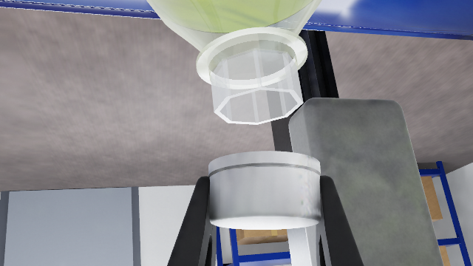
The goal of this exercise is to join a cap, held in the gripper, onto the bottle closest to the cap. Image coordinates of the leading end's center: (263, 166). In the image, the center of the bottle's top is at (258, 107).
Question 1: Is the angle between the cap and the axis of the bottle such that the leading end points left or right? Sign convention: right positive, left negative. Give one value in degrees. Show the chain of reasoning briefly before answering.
Leading end at (263, 166)
10 mm back along its center line: (264, 201)
If it were straight, that would be at (268, 201)
The difference has a component of 4.1 px left
At about 3.68 px/mm, that's 4.1 / 3.68 = 1.1 mm
Its tail end leans asin(1.1 / 10) = 6° that way, so its leading end points right
=> 6

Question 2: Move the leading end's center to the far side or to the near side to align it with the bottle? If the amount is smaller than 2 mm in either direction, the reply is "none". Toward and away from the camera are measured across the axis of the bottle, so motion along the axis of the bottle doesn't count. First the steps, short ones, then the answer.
Leading end at (263, 166), bottle at (258, 107)
Gap along the axis ≈ 14.7 mm
Pushed straight on, it lands at (257, 118)
Its miss has a component of 10.5 px to the far side
Scale that way ≈ 1.4 px/mm
Offset = 10.5 / 1.4 = 7.5 mm
=> Near side

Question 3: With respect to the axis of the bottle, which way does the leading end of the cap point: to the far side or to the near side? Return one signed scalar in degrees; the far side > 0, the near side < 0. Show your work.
Leading end at (263, 166)
10 mm back along its center line: (264, 201)
If it were straight, that would be at (268, 201)
The difference has a component of 0.3 px to the far side
At about 0.79 px/mm, that's 0.3 / 0.79 = 0.4 mm
Its tail end leans asin(0.4 / 10) = 2° that way, so its leading end points to the near side
=> -2
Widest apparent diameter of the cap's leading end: 111 px
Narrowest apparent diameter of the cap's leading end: 27 px
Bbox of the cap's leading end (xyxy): [208, 151, 319, 178]
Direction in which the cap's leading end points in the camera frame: [0.00, -0.95, 0.31]
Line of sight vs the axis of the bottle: 66°
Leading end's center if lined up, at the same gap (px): (265, 157)
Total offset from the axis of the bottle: 7.6 mm
